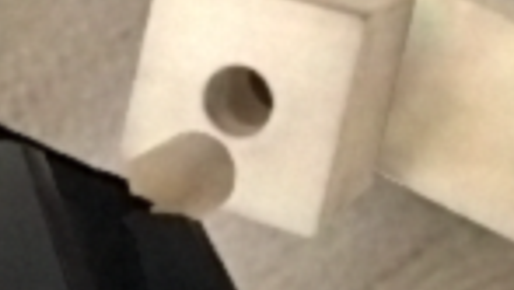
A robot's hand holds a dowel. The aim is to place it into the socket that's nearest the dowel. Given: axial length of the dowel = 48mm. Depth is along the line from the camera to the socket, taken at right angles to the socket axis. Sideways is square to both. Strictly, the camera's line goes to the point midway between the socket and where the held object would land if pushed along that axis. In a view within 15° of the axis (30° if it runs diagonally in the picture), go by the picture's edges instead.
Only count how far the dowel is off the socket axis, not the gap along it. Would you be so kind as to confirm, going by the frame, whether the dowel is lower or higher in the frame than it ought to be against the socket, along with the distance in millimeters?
Lower, 4.8 mm
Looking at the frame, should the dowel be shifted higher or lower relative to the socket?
Higher
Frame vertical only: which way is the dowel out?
Toward the bottom
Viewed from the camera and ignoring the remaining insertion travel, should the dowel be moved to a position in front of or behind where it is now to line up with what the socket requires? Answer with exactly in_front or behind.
behind
